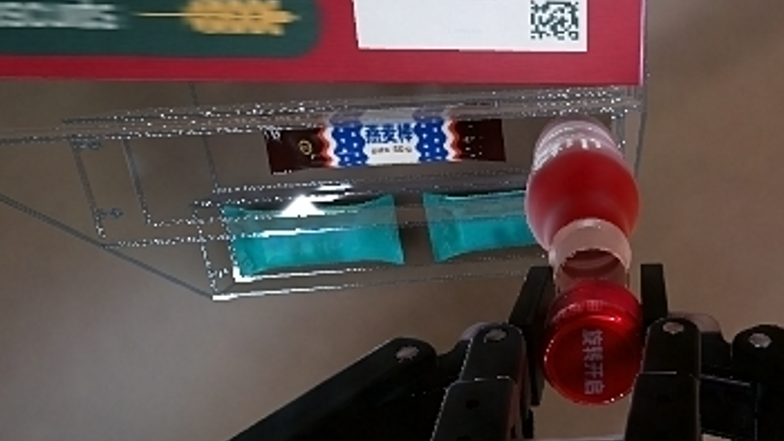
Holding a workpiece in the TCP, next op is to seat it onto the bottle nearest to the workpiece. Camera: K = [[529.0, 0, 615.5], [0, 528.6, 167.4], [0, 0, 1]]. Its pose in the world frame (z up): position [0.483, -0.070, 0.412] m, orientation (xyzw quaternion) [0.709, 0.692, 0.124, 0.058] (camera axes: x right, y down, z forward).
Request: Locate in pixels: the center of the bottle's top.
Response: (593, 281)
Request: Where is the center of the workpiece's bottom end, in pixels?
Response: (596, 323)
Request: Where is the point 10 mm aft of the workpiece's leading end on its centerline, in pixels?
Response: (594, 341)
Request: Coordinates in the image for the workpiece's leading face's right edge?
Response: (645, 318)
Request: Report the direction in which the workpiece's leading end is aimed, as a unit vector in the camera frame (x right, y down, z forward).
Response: [0.00, -0.21, 0.98]
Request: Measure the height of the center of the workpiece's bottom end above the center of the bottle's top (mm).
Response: 17.8
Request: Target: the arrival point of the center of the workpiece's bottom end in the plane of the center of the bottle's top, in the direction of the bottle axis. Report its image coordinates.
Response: (592, 293)
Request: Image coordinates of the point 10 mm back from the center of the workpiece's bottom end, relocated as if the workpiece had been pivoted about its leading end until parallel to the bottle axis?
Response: (598, 343)
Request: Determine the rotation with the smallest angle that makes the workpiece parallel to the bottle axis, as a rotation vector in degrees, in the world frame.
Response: [-5, 3, 0]
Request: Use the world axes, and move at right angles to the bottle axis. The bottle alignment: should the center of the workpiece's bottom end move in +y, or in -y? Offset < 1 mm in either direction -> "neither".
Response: neither
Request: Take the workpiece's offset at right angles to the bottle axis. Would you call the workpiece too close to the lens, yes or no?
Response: No
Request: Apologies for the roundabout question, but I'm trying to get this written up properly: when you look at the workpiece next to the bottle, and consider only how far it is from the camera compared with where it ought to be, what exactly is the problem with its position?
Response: It's too far from the camera
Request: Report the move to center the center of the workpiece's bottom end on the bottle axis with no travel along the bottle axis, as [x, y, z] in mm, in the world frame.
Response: [-4.1, 0.1, 0.0]
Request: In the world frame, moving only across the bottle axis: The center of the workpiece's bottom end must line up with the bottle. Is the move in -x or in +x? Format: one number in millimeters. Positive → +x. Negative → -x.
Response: -4.1
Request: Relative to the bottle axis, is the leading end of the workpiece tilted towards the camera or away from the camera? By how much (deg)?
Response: 3° away
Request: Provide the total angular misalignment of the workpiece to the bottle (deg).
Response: 6
